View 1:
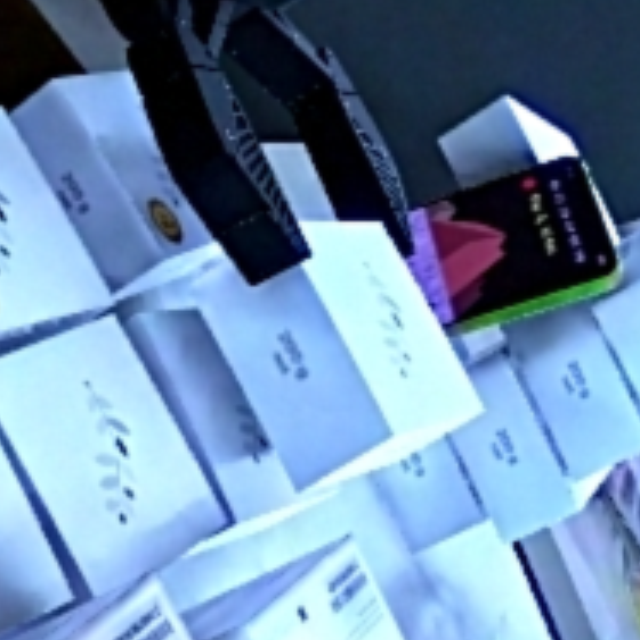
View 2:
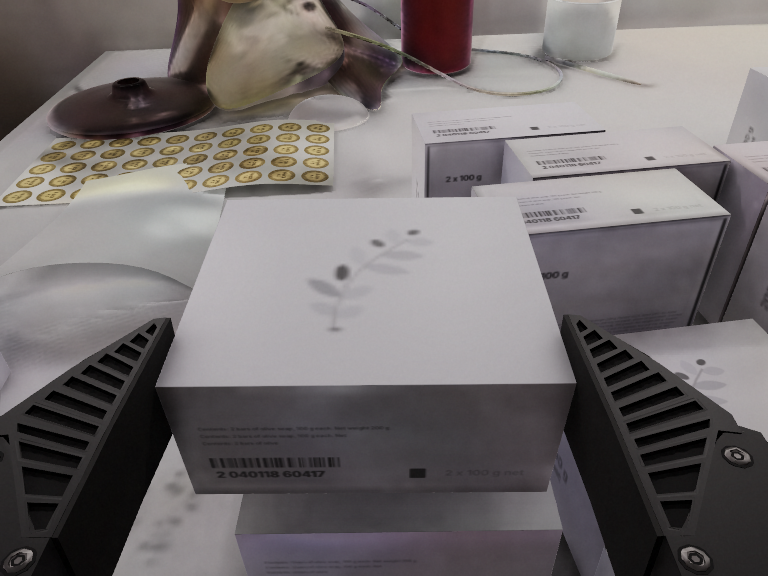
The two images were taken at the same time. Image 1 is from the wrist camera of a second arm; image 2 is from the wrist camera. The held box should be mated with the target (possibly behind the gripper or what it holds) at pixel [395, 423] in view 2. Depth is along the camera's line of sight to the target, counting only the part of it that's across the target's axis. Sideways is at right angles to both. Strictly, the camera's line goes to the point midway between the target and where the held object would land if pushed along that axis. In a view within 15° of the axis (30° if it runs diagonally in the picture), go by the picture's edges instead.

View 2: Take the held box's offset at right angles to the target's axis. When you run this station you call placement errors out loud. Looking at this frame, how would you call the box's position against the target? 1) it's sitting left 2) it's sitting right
1

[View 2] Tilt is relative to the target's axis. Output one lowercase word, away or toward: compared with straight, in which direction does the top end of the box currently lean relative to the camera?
toward

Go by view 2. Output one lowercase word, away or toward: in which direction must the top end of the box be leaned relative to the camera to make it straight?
away
